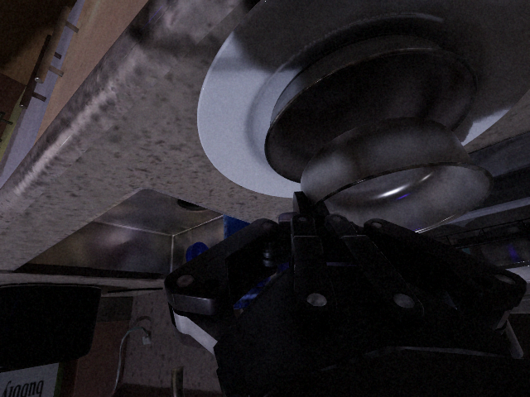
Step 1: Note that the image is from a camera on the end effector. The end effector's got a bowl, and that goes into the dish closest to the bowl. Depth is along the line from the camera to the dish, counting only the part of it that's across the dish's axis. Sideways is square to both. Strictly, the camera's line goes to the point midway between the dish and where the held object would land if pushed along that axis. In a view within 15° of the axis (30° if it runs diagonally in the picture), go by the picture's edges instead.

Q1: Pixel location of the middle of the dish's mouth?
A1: (359, 140)
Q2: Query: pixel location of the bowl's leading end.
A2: (368, 164)
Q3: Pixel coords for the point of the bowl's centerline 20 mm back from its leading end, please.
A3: (376, 187)
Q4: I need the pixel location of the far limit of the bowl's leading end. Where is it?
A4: (377, 190)
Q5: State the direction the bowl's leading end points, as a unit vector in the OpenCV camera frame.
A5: [-0.07, -0.87, 0.50]
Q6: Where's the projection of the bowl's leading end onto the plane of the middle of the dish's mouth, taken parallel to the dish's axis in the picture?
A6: (364, 151)
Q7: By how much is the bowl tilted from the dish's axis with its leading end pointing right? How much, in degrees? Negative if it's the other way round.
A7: -1
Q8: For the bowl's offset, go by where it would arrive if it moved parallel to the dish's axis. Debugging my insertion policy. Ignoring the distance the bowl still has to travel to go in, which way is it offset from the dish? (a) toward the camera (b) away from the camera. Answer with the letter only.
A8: b
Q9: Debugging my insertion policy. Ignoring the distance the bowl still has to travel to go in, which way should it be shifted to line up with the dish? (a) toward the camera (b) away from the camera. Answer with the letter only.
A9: a
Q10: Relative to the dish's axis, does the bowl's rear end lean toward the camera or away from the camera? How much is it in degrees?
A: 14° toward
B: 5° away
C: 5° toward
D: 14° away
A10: C
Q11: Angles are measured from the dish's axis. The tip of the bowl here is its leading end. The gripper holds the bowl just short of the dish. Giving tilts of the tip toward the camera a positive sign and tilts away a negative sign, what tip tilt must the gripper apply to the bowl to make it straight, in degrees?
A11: +5°
